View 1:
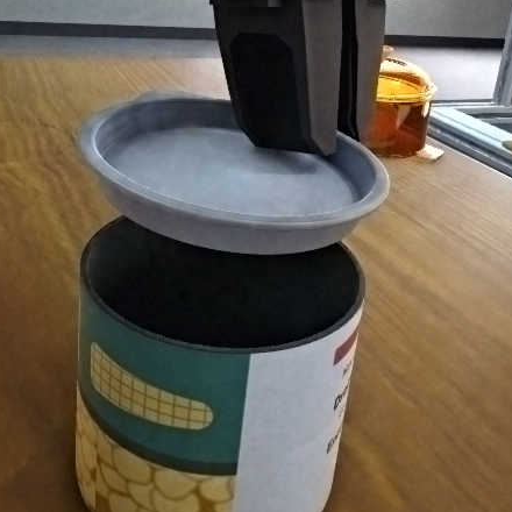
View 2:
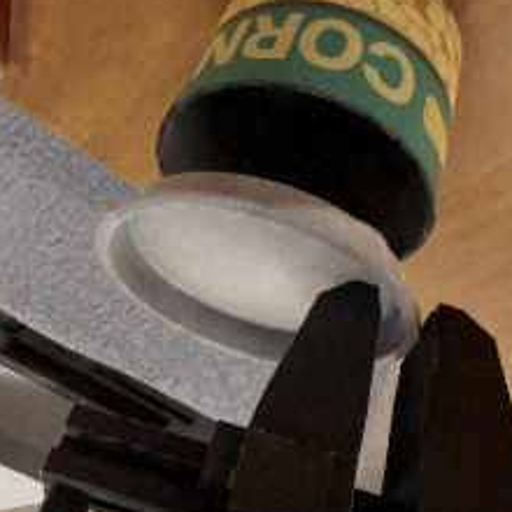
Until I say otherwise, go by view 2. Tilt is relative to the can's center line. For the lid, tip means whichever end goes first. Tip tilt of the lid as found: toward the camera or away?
As found, the tip is tilted 4.0° toward the camera.
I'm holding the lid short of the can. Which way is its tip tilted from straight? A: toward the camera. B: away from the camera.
A
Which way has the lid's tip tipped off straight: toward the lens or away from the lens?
Toward the lens, by 4.0°.
